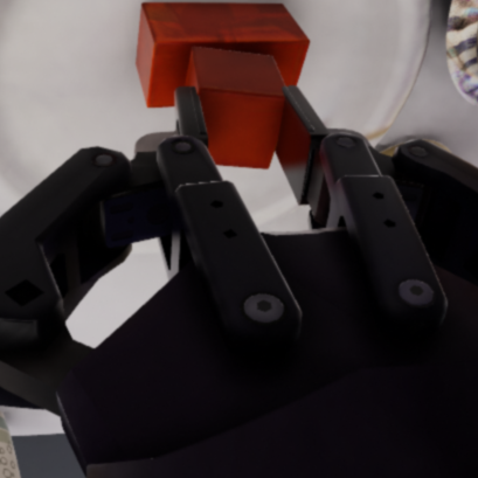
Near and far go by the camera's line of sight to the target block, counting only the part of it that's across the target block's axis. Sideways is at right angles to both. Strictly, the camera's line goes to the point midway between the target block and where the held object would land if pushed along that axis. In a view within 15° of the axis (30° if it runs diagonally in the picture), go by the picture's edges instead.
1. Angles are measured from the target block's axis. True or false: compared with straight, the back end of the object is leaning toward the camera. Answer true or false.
true
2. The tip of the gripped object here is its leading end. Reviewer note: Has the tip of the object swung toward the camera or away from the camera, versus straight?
The tip has swung 11° away from the camera.
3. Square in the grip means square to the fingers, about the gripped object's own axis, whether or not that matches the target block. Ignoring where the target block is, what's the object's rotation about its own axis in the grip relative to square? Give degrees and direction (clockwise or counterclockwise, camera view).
7° clockwise
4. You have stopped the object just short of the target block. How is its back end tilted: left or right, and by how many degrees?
Left, 6°
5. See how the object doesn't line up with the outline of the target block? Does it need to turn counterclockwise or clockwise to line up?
counterclockwise
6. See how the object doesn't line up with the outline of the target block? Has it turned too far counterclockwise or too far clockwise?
clockwise
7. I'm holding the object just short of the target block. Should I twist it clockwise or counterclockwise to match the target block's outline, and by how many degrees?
Counterclockwise, 3 degrees.
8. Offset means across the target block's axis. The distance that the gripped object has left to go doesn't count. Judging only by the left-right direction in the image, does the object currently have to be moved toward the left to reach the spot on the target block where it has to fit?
No
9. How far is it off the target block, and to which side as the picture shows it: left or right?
3.2 mm to the left
